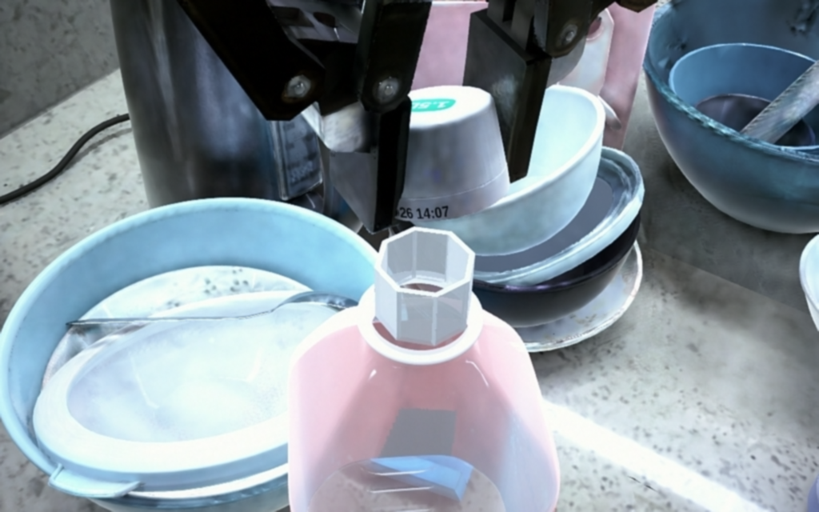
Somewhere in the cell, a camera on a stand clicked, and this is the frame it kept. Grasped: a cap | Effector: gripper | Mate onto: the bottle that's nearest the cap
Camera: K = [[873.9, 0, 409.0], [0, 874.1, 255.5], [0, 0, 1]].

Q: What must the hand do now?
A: Swing the cap's back end 11° to the right and 17° toward the viewer, pivoting on its bottom. Move the cap 3.6 mm to the left and 2.3 mm toward the viewer. Then push it straight on.
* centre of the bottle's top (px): [425, 260]
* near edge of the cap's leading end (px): [437, 222]
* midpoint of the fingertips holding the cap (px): [428, 181]
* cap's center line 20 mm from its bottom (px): [429, 112]
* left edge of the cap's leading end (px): [377, 203]
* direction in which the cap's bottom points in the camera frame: [0.16, 0.89, 0.44]
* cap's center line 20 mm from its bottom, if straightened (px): [446, 123]
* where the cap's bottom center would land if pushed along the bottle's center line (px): [439, 254]
